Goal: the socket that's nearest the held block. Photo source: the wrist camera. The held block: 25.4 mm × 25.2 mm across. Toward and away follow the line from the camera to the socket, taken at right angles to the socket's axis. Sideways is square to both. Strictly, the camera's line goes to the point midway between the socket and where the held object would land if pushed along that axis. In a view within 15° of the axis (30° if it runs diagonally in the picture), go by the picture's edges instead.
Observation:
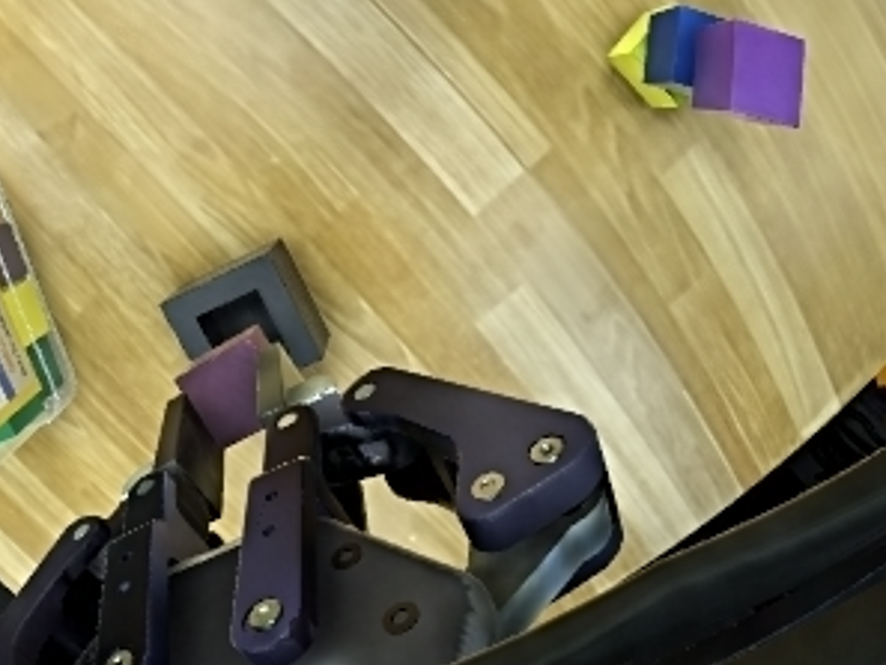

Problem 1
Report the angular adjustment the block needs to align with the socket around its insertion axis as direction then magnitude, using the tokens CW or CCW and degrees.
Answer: CW 4
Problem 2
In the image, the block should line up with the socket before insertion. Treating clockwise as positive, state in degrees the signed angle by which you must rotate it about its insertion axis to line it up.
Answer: +4°
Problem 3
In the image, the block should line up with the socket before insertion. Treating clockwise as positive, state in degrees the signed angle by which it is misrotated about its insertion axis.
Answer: -4°
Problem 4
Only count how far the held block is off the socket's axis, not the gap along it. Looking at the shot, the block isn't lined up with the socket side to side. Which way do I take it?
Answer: Left
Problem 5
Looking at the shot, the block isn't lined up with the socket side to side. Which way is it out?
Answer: Right
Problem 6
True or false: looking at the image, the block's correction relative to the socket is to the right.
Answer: False
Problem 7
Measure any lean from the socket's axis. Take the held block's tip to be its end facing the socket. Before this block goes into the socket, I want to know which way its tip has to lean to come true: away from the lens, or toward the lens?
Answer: Toward the lens
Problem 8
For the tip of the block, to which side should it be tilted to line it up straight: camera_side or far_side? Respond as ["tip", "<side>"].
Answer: ["tip", "camera_side"]
